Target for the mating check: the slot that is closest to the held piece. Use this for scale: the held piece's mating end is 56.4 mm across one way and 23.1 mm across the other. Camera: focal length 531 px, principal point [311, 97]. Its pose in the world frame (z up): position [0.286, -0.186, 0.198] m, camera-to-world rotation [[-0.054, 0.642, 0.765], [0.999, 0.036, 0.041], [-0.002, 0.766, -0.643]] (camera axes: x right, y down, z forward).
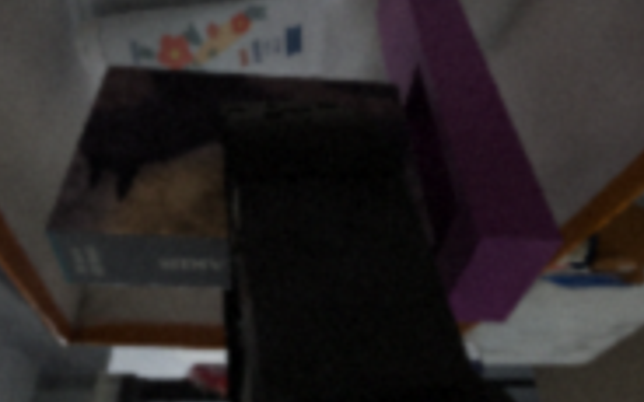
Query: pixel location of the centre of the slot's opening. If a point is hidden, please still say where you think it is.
[424, 154]
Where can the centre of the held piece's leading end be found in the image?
[405, 178]
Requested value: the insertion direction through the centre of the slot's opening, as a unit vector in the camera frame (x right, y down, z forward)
[0.99, 0.07, 0.08]
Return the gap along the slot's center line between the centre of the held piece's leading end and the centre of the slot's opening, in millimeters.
6.4
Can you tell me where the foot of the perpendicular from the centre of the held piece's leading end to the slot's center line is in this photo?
[402, 152]
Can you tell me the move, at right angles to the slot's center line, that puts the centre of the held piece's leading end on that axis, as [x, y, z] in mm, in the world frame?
[-0.8, 0.0, -8.0]
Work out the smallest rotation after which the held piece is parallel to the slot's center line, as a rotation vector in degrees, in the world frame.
[1, 0, 0]
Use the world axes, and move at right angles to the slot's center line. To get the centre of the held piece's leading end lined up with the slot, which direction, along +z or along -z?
-z
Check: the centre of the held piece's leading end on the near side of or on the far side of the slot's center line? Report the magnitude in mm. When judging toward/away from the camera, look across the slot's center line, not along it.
Hard to tell from this view: somewhere between 9.0 mm to the near side and 5.0 mm to the far side. I'd look again from closer, or from another side.
